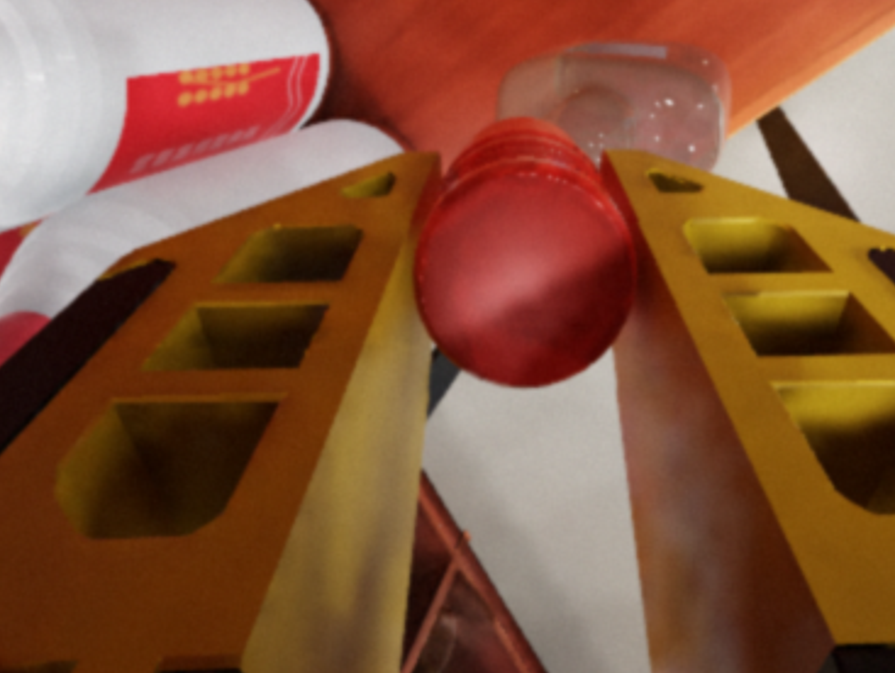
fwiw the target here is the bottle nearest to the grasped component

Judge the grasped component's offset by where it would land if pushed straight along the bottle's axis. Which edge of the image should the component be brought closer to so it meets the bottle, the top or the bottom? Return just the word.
bottom
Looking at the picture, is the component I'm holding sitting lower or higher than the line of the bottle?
higher
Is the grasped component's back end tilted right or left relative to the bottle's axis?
Right
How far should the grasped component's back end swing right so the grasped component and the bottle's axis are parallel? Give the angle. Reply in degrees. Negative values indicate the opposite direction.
-16
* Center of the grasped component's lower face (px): (521, 185)
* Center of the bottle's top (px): (572, 155)
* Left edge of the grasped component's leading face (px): (452, 186)
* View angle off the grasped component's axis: 14°
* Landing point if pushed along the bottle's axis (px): (563, 145)
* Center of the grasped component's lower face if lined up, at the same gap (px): (533, 198)
